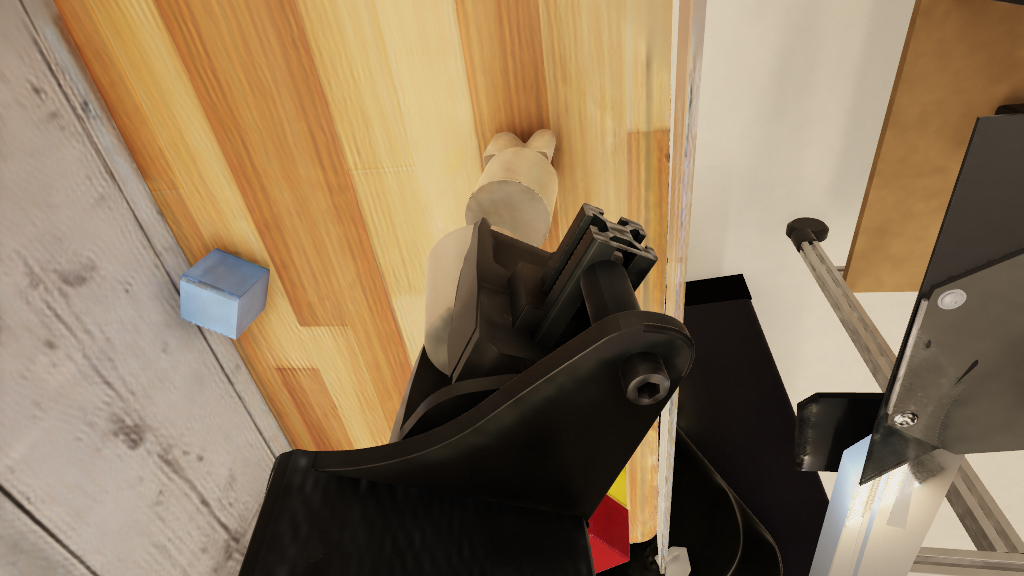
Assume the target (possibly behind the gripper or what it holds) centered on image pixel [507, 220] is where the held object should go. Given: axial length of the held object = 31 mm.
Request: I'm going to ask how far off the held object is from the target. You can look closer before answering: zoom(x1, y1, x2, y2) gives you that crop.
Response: zoom(360, 150, 590, 380)
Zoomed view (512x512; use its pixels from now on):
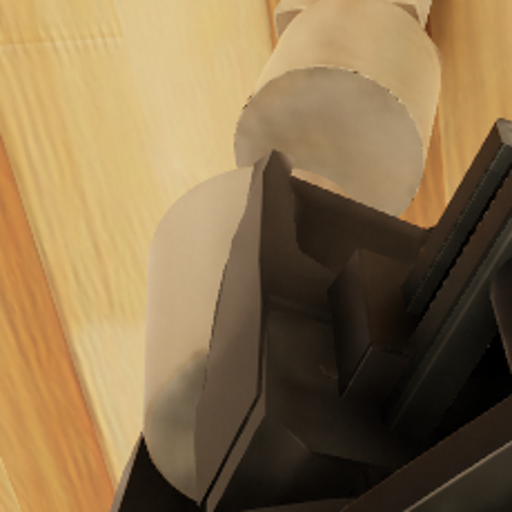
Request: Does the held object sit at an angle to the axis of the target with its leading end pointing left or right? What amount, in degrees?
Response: left, 16°
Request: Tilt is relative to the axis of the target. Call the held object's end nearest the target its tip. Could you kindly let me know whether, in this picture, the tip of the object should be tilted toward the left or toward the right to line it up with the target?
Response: The tip should be tilted toward the right.
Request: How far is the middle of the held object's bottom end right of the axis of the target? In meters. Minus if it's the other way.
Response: -0.0033
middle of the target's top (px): [327, 157]
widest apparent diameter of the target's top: 194 px
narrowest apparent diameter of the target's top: 171 px
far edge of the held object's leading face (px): [233, 343]
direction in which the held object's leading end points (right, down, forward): [-0.11, -0.63, 0.77]
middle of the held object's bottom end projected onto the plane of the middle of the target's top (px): [306, 150]
